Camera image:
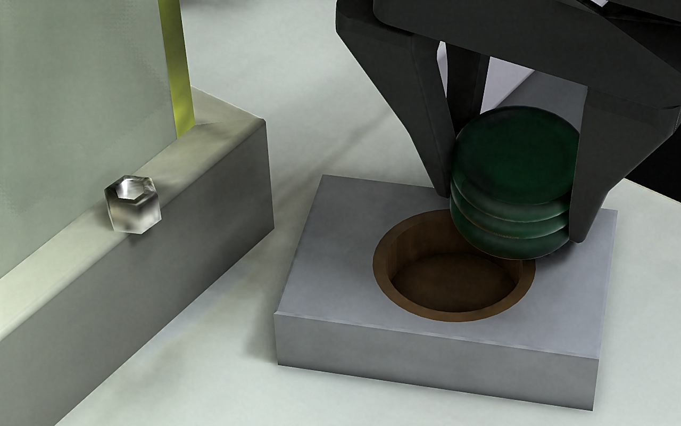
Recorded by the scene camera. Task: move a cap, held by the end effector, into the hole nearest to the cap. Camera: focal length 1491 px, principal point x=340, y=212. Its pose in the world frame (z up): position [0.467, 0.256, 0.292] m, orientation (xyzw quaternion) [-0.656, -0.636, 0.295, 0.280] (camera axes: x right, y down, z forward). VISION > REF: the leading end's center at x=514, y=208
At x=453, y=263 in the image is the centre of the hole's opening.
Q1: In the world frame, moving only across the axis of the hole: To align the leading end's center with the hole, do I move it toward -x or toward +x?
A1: +x
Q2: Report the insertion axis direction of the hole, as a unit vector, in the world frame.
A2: [0.00, 0.00, -1.00]
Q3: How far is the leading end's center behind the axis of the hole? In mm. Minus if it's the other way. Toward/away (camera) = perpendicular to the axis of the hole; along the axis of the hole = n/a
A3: 14.6
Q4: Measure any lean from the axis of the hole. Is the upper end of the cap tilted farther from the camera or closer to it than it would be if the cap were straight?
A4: closer
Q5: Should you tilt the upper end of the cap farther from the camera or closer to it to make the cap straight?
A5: farther
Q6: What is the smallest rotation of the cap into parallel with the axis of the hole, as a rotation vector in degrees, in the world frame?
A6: [1, -10, 0]
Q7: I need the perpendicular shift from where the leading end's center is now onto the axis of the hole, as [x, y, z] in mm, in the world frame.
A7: [12.6, -16.9, 0.0]
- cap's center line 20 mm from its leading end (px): x=520, y=160
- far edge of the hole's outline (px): x=456, y=217
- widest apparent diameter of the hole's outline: 137 px
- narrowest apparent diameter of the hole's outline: 95 px
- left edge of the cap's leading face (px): x=449, y=204
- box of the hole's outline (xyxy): [385, 217, 522, 312]
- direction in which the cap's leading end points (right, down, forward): [0.02, 0.62, 0.79]
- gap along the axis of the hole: 7.0 mm
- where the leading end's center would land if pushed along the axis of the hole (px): x=513, y=228
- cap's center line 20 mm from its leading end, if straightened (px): x=518, y=150
